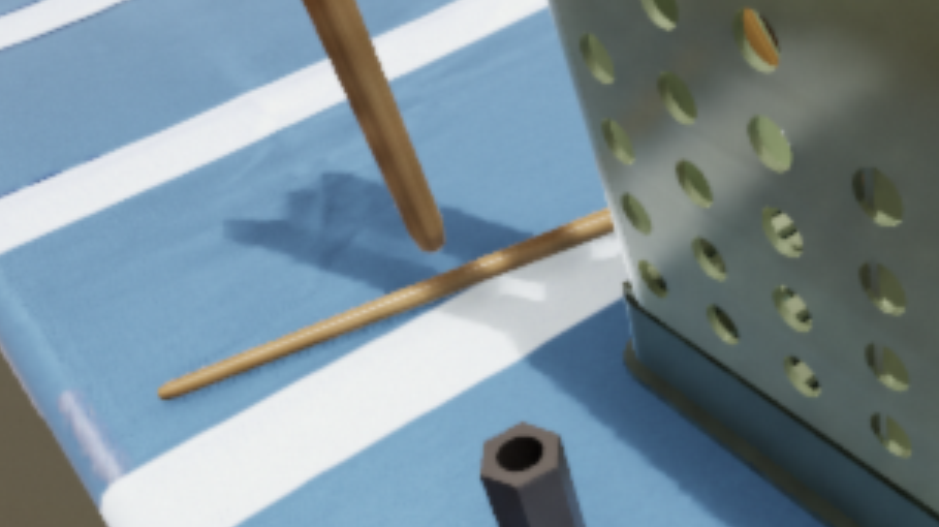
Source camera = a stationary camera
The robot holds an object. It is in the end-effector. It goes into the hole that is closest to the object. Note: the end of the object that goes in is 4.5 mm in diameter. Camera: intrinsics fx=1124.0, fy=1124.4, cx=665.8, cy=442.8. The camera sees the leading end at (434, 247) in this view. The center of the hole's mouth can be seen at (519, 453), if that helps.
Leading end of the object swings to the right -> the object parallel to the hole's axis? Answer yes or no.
No
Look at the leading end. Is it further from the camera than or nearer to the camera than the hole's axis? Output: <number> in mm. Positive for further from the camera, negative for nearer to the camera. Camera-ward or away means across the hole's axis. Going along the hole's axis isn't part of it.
-0.5
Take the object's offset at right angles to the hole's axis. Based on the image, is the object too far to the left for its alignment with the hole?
Yes
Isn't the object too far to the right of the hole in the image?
No
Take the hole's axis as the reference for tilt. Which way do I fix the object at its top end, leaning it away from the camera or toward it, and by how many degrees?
Away from the camera, 2°
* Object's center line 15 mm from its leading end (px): (384, 129)
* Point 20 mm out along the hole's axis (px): (482, 338)
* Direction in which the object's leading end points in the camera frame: [0.17, 0.63, 0.76]
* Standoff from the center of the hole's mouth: 34.3 mm
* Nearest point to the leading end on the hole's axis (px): (450, 239)
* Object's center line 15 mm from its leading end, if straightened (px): (392, 123)
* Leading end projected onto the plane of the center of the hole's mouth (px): (506, 460)
